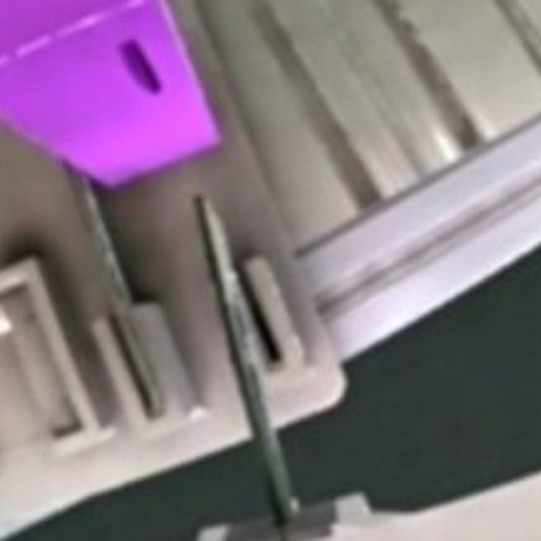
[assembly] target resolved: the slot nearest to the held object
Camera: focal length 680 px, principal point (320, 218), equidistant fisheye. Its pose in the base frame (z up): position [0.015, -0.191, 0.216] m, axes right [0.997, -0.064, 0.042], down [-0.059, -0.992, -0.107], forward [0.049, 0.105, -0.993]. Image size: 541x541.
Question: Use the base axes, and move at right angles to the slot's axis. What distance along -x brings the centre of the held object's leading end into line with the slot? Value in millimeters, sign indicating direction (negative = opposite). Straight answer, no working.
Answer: 2.4
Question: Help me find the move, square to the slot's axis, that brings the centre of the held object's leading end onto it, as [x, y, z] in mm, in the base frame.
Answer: [-2.4, -0.8, 3.4]
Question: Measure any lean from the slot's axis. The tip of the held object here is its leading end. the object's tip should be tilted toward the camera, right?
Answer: yes
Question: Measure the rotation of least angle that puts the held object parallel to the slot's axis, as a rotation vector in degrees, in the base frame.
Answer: [2, 1, 8]
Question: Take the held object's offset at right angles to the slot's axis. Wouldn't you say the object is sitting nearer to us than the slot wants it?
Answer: No
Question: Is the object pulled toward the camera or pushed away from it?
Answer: pushed
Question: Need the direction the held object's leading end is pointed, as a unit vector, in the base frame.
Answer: [-0.18, 0.98, -0.04]
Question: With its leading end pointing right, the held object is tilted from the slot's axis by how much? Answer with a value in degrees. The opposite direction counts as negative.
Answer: 8.1
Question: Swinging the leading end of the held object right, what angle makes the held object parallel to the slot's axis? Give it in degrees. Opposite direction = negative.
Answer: -8.1
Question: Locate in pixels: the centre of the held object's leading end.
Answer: (208, 209)
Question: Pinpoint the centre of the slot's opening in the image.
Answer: (141, 71)
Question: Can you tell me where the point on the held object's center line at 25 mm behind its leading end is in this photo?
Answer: (238, 333)
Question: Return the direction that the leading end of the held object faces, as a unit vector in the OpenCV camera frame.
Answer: [-0.25, -0.96, 0.13]
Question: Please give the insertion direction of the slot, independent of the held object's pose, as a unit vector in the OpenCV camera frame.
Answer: [-0.38, -0.92, 0.08]
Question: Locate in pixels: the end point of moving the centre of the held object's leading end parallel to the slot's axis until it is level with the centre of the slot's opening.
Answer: (156, 71)
